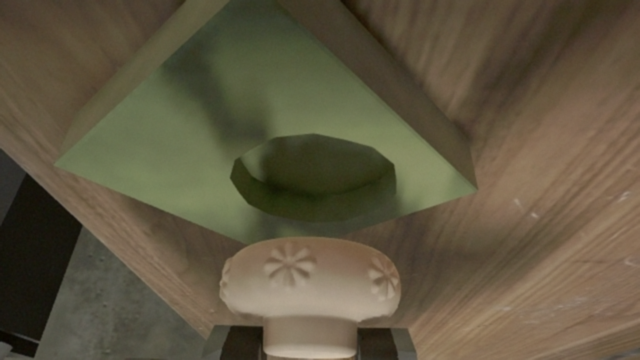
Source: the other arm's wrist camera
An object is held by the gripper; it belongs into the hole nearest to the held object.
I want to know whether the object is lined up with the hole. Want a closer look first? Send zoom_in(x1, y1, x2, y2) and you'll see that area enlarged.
zoom_in(100, 20, 440, 360)
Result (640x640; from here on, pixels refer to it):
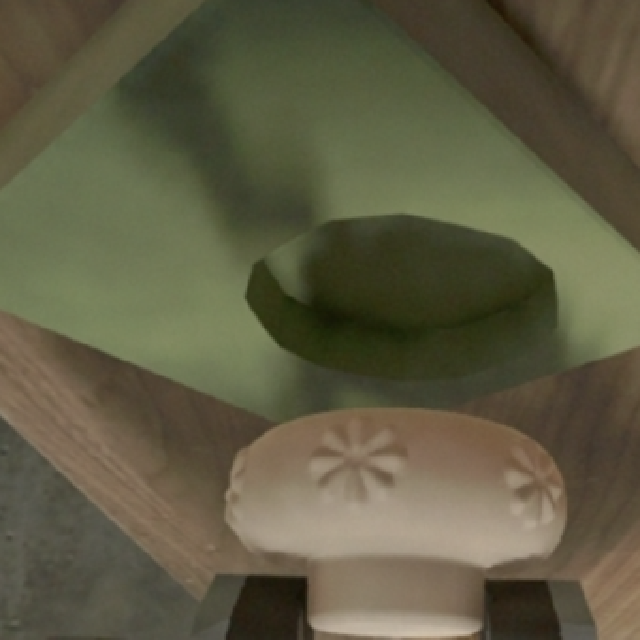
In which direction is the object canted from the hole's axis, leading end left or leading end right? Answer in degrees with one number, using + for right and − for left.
0
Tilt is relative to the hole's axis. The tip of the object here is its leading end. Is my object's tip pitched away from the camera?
No.
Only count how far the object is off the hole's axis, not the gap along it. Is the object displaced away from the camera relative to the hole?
Yes
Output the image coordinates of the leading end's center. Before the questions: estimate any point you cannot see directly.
(400, 450)
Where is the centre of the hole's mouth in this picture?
(404, 312)
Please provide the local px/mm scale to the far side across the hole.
3.0
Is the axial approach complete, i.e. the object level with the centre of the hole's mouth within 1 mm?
No
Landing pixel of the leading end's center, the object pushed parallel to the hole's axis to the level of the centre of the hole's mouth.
(405, 327)
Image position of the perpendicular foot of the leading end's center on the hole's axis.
(398, 438)
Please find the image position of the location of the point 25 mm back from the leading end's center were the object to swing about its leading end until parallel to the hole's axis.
(394, 614)
